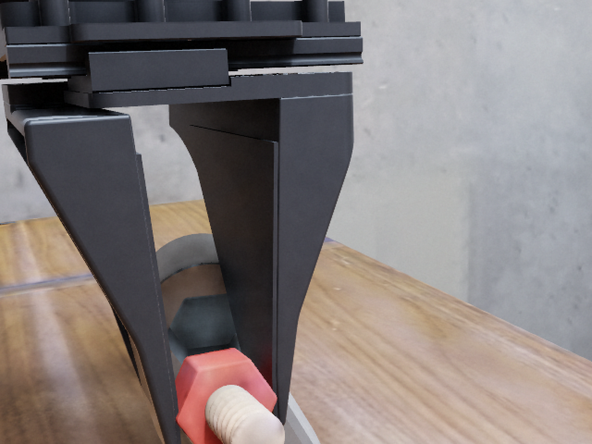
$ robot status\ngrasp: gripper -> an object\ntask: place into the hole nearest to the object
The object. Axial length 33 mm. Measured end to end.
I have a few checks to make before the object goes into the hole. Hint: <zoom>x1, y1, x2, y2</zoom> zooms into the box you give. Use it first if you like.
<zoom>120, 224, 340, 444</zoom>
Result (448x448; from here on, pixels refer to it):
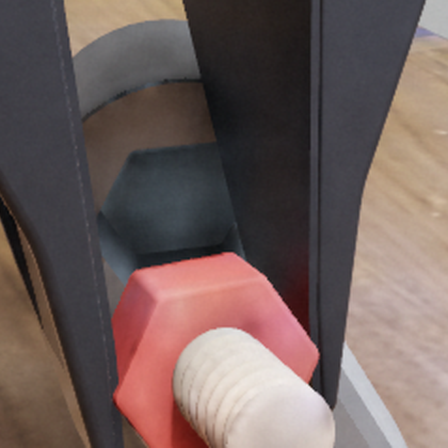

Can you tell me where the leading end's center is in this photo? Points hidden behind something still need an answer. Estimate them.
(189, 345)

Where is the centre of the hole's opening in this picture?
(184, 224)

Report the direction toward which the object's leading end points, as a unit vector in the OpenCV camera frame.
[-0.40, -0.08, 0.91]

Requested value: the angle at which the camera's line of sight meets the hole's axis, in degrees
22

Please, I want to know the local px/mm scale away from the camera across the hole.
6.5

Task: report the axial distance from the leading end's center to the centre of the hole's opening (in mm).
31.6

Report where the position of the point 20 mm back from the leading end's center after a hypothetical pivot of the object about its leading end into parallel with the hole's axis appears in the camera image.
(206, 426)

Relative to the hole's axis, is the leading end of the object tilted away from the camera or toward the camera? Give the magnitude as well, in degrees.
5° away

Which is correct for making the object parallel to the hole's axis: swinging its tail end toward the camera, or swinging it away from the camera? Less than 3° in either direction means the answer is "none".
Away

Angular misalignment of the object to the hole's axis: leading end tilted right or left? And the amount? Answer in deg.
13° left

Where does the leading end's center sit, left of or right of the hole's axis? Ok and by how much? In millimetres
3.0 mm left

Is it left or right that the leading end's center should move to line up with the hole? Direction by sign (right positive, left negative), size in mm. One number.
3.0

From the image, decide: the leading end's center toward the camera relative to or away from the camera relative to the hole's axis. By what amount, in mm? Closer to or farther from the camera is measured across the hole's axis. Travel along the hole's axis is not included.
2.8 mm away

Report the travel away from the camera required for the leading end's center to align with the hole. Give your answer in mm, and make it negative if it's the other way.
-2.8

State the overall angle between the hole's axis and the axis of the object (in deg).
14
